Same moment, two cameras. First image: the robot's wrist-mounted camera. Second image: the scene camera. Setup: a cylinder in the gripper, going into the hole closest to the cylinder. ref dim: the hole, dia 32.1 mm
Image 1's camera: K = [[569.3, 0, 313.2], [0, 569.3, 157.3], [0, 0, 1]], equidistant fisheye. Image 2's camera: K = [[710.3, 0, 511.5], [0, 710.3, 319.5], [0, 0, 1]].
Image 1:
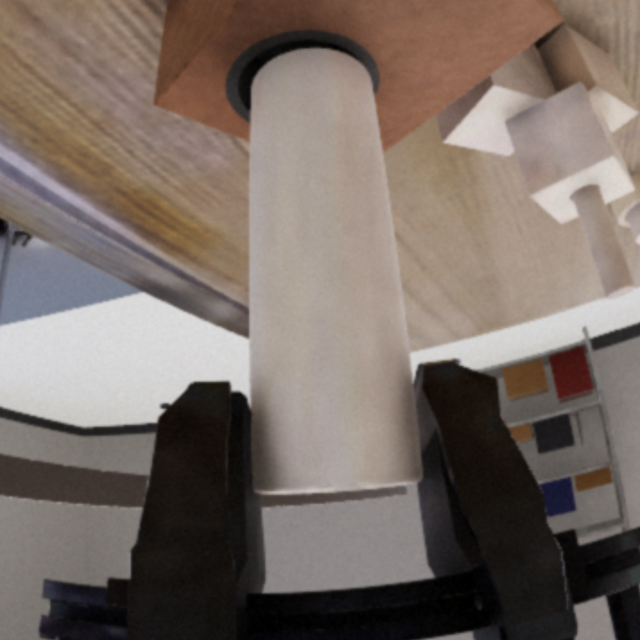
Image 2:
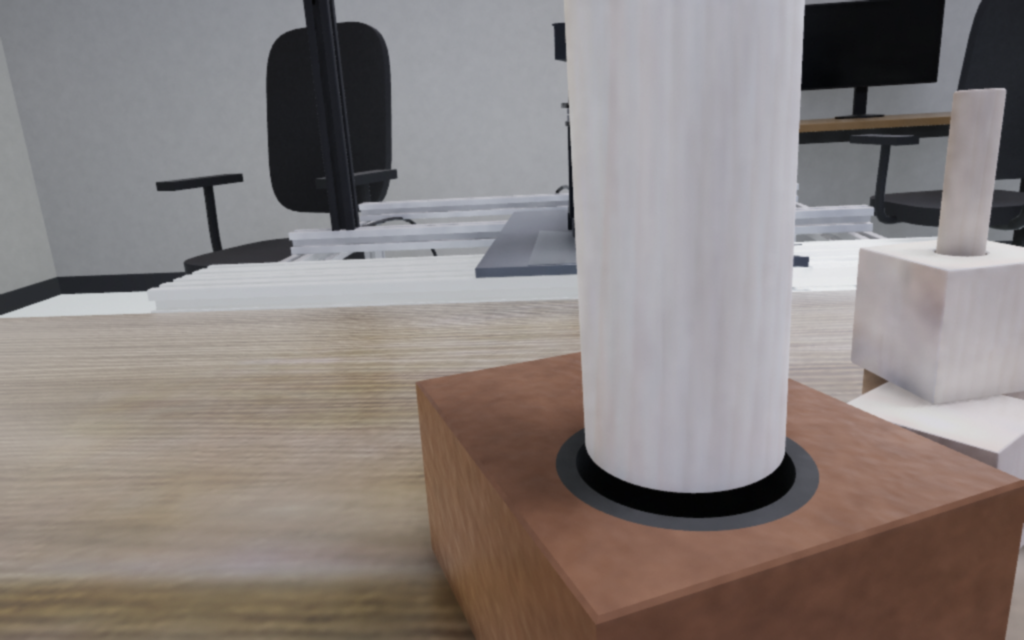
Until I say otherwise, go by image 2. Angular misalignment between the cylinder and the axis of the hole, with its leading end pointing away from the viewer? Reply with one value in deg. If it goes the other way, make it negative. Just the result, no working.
2
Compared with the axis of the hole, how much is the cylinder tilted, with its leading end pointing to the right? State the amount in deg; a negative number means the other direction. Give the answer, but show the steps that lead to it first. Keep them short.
Leading end at (681, 442)
50 mm back along its center line: (681, 103)
If it were straight, that would be at (685, 103)
The difference has a component of 3.3 px to the left
At about 7.7 px/mm, that's 3.3 / 7.7 = 0.4 mm
Its back end leans asin(0.4 / 50) = 0° that way
=> 0
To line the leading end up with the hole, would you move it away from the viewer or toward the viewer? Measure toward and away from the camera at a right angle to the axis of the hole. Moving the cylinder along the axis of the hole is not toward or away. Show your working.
Image 2: leading end at (681, 442), hole at (682, 460)
Image 1: leading end at (311, 90), hole at (302, 87)
Let g be the gap along the axis, d the offset away from image 2's camera, and s the offset to the right in image 2
s ≈ 0.0 mm
In image 2 it looks 2.7 mm out along the axis: 0.89 g + 0.45 d = 2.7
In image 1 it looks 2.1 mm across the axis (right is positive): 0.97 d + 0.25 s = 2.1
Solving: g = 1.9 mm, d = 2.2 mm
=> toward
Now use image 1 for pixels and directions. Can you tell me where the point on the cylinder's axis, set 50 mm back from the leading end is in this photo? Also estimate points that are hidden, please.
(325, 282)
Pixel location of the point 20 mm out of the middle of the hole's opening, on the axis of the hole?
(309, 153)
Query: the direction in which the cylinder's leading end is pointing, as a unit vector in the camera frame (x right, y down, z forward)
[-0.06, -0.82, 0.57]
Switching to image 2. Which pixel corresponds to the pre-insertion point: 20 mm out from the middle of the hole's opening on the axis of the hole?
(683, 334)
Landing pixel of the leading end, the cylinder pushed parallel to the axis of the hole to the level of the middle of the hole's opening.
(681, 454)
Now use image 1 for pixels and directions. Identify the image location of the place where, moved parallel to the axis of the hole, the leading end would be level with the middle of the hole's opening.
(311, 85)
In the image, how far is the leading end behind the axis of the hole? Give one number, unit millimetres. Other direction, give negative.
-0.6
